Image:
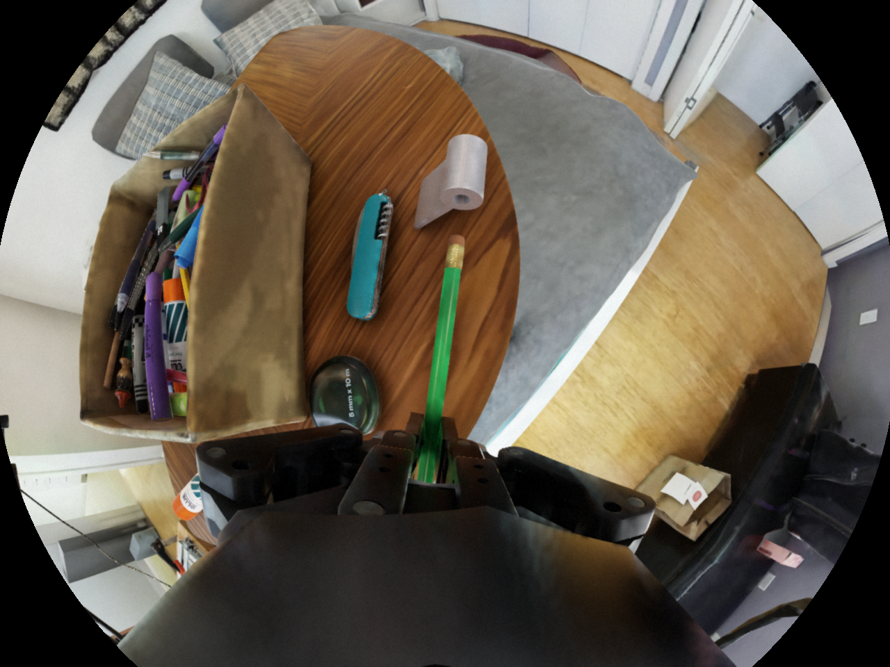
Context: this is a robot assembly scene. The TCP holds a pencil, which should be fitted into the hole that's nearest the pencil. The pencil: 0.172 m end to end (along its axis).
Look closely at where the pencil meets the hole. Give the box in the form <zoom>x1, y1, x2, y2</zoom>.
<zoom>400, 150, 520, 270</zoom>
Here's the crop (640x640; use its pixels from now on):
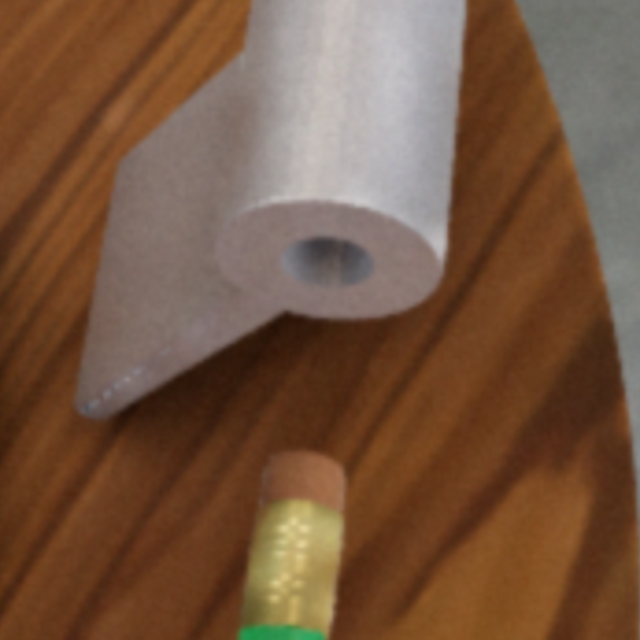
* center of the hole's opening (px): [327, 263]
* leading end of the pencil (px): [306, 462]
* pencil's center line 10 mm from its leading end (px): [295, 552]
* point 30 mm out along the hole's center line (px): [298, 507]
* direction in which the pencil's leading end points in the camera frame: [0.13, -0.99, 0.11]
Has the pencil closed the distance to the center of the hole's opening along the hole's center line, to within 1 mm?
no
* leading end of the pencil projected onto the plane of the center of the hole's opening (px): [332, 246]
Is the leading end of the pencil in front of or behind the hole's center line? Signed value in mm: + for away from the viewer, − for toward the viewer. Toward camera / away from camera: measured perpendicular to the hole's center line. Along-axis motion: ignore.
-4
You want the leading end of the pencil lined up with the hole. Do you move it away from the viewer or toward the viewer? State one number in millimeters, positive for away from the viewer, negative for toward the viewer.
4
